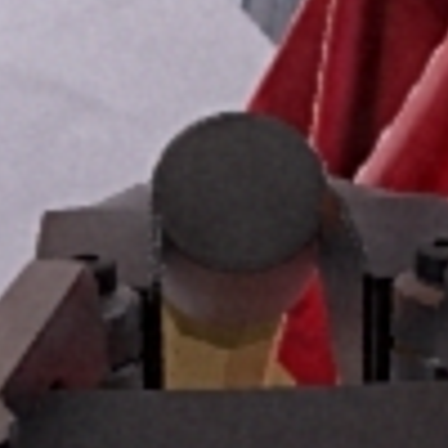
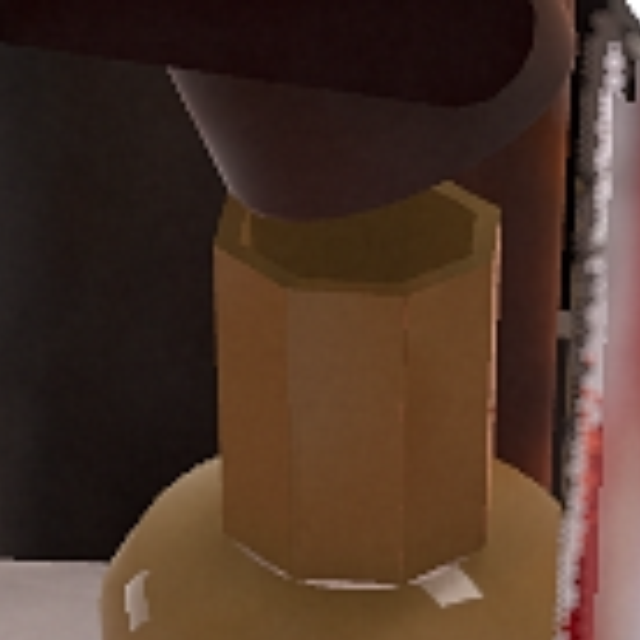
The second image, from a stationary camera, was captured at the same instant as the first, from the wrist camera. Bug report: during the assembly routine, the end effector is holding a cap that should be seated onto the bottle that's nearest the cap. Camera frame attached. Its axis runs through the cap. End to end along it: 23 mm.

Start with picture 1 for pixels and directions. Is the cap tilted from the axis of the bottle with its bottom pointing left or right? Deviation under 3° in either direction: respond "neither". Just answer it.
neither

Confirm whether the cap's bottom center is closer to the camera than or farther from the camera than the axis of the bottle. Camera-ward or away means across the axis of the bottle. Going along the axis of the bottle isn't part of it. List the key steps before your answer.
Picture 1: bottom at x=234, y=253, bottle at x=224, y=301
Picture 2: bottom at x=406, y=120, bottle at x=357, y=226
Let g be the gap along the axis, d the offset away from picture 1's camera, and s the offset to the right in picture 1
s ≈ 0.0 mm
In picture 1 it looks 6.6 mm out along the axis: 0.67 g + 0.74 d = 6.6
In picture 2 it looks 2.8 mm across the axis (right is positive): 1.0 d + 0.09 s = 2.8
Solving: g = 6.8 mm, d = 2.8 mm
So: Farther

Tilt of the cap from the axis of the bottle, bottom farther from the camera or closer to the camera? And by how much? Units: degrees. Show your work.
If it were straight, the cap would be seen about 44° from end-on
It's seen about 20° from end-on
Its tail end leans 44 - 20 = 24° closer to the camera, so its bottom points farther from the camera
So: Farther, 24°
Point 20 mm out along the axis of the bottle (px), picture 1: x=245, y=198
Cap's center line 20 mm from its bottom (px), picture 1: x=239, y=197
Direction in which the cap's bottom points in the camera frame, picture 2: [0.35, 0.72, 0.60]
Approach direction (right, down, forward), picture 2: [-0.06, 0.78, 0.62]
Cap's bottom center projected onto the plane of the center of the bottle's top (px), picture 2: x=405, y=225
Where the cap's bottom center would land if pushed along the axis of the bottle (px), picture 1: x=227, y=286

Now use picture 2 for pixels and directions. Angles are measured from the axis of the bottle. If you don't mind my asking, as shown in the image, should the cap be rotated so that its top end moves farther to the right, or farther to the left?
Its top end should move 24° farther to the right.
